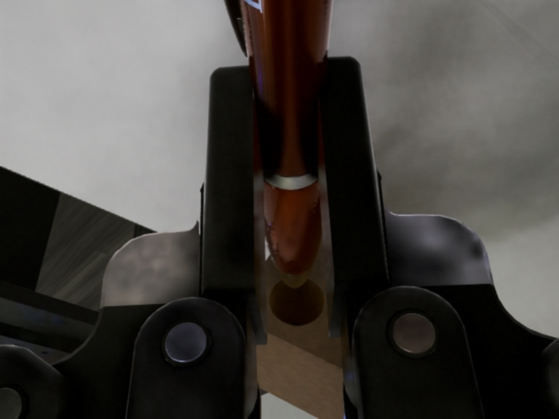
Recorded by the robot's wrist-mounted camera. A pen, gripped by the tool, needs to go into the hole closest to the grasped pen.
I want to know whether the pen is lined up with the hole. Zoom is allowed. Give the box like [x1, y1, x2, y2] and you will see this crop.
[100, 120, 360, 380]
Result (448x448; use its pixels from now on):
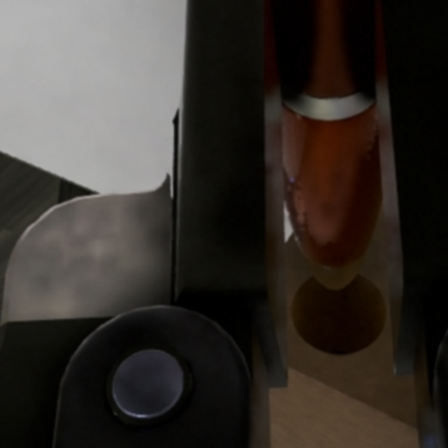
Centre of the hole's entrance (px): (338, 311)
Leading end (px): (335, 278)
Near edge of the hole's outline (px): (338, 355)
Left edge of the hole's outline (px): (290, 310)
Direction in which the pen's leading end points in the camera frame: [0.04, 0.51, 0.86]
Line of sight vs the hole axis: 28°
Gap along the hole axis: 3 mm
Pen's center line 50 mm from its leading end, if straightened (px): (337, 45)
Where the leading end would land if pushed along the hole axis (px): (334, 288)

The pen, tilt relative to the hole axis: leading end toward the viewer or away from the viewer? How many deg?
Away, 7°

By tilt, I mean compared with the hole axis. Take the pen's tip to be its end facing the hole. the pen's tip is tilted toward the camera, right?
no

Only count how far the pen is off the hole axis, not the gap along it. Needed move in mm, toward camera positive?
4 mm

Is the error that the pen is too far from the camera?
Yes

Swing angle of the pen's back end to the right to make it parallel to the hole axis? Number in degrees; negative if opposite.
+1
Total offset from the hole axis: 4 mm
